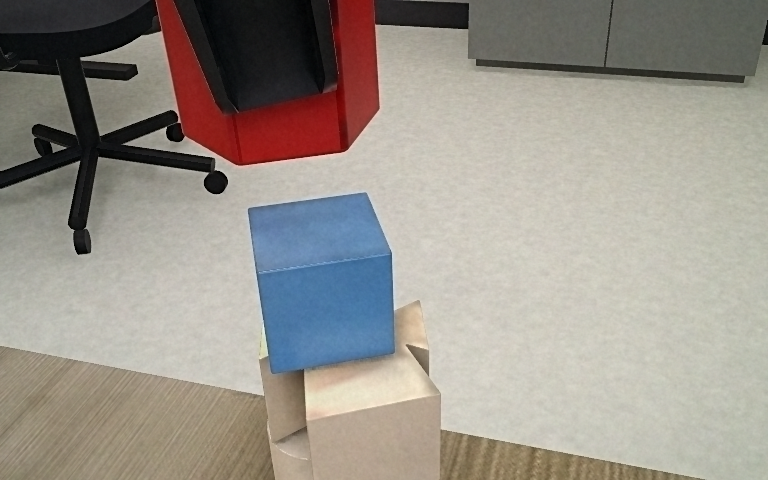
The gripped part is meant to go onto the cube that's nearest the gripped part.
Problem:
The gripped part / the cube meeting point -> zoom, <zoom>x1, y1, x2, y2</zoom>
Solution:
<zoom>120, 0, 490, 370</zoom>
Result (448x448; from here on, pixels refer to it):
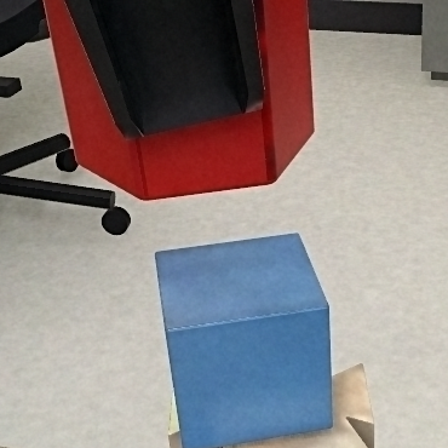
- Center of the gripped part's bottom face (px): (198, 149)
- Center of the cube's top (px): (237, 276)
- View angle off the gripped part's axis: 67°
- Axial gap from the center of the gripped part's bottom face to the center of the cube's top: 25 mm
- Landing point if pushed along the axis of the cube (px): (211, 262)
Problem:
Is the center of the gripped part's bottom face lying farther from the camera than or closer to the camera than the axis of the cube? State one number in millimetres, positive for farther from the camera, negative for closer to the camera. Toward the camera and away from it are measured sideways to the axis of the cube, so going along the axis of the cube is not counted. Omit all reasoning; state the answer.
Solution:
7
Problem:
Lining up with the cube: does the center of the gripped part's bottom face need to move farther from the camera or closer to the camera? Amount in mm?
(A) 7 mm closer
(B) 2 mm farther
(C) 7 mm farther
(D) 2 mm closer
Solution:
A
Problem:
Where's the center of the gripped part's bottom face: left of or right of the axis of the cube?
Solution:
Left
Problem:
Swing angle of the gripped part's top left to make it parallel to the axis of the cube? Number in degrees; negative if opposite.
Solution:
-1
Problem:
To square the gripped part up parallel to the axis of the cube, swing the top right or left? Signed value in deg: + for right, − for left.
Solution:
1
